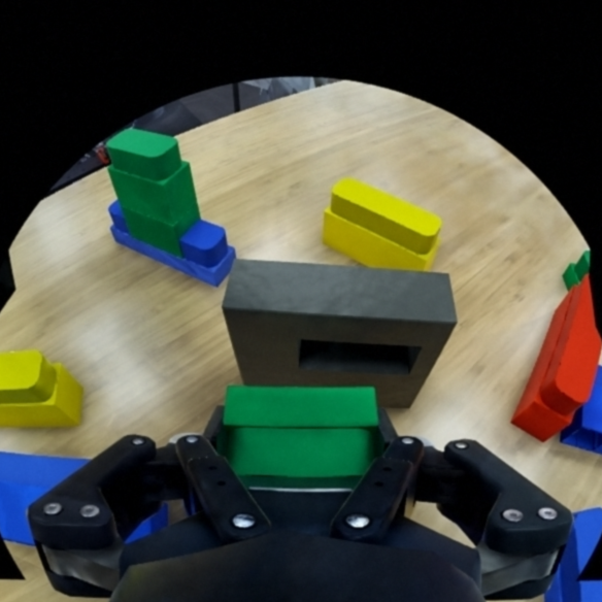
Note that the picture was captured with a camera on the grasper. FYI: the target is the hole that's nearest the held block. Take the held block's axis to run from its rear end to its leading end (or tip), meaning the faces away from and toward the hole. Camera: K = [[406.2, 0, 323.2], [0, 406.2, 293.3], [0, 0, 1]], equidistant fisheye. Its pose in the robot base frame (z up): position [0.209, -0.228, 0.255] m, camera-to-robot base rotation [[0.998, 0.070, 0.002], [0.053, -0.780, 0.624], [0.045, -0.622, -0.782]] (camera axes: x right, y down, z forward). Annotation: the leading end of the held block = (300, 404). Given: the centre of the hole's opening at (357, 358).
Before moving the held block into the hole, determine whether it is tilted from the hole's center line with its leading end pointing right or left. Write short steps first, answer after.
Leading end at (300, 404)
30 mm back along its center line: (300, 466)
If it were straight, that would be at (295, 468)
The difference has a component of 5.6 px right
At about 2.39 px/mm, that's 5.6 / 2.39 = 2.3 mm
Its rear end leans asin(2.3 / 30) = 4° that way, so its leading end points left
=> left
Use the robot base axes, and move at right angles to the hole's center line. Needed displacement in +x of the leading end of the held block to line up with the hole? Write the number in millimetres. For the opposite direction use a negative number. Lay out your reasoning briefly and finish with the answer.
Move right ≈ 26.5 mm, along [1.00, 0.00, 0.04]
Move away from the camera ≈ 18.9 mm, along [0.04, 0.00, -1.00]
x: 26.5 × 1.0 + 18.9 × 0.04 = 27.3 mm
=> 27.3
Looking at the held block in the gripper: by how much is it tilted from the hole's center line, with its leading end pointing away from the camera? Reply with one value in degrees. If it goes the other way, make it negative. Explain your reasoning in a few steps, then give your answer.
Leading end at (300, 404)
30 mm back along its center line: (300, 466)
If it were straight, that would be at (295, 468)
The difference has a component of 1.9 px toward the camera
At about 0.58 px/mm, that's 1.9 / 0.58 = 3.3 mm
Its rear end leans asin(3.3 / 30) = 6° that way, so its leading end points away from the camera
=> 6
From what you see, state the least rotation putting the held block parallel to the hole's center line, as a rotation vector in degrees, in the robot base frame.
[6, 0, -4]
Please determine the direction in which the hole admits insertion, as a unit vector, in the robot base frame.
[0.00, 1.00, 0.00]
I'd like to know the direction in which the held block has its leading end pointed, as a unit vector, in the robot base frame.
[-0.07, 0.99, -0.11]
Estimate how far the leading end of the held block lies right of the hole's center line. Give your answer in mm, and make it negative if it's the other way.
-26.5
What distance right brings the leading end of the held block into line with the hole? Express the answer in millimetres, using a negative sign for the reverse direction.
26.5
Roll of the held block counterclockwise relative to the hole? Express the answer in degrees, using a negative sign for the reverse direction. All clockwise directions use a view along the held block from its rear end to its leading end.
0
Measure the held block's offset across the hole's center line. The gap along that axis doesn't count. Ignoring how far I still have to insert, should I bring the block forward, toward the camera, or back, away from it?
I should bring it back.
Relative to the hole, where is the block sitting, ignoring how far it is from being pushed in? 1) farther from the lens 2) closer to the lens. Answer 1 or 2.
2
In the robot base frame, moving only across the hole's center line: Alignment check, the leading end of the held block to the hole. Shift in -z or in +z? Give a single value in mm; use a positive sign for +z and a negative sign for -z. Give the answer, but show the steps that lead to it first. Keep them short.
Move right ≈ 26.5 mm, along [1.00, 0.00, 0.04]
Move away from the camera ≈ 18.9 mm, along [0.04, 0.00, -1.00]
z: 26.5 × 0.04 + 18.9 × -1.0 = -17.8 mm
=> -17.8
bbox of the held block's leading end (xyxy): [226, 385, 375, 419]
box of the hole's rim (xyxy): [297, 339, 422, 375]
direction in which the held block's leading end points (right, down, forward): [-0.03, -0.71, 0.71]
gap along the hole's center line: 36.3 mm
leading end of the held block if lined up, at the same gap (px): (356, 422)
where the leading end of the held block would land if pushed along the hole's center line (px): (306, 337)
